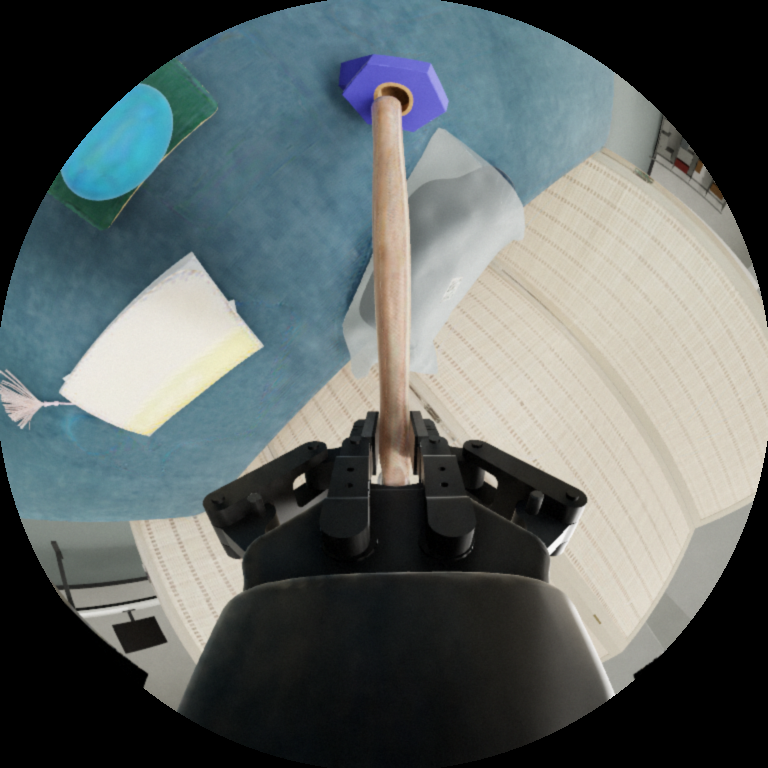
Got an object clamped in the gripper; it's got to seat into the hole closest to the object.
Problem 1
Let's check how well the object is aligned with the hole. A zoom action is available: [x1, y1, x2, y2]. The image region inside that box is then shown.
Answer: [310, 60, 450, 200]
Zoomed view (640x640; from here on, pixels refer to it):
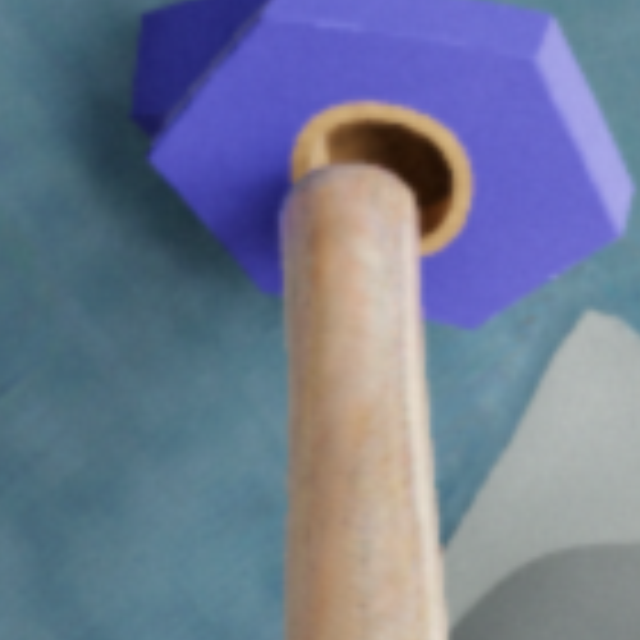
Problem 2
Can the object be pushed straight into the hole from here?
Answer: Not yet. Tilt the object's tail end 14 deg left and 4 deg away from the camera, pivoting on its leading end. Move the object 3 mm right and 8 mm towards the camera. Then slide it straight in.
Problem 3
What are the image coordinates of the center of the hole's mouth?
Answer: (380, 183)
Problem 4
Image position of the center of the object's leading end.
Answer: (348, 216)
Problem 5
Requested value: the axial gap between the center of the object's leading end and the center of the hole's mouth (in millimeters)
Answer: 2 mm
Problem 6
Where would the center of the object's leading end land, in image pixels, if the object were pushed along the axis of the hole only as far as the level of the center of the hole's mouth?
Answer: (351, 209)
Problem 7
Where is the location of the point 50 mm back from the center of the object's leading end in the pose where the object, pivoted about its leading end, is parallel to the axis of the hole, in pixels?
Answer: (269, 410)
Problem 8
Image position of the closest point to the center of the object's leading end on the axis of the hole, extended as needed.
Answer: (377, 191)
